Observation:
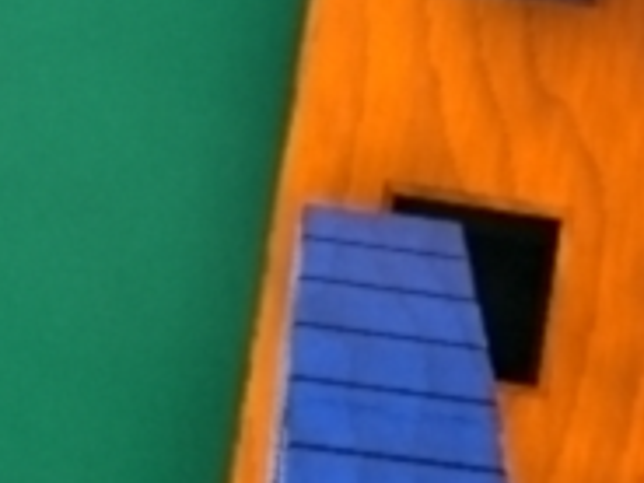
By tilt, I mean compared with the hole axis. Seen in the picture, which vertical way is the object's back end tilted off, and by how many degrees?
Down, 20°
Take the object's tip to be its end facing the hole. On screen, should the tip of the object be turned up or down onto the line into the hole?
down
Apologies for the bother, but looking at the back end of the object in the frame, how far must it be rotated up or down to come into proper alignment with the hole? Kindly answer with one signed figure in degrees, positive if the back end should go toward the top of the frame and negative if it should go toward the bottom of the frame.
+20°
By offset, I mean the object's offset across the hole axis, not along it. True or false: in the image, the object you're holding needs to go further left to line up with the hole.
False
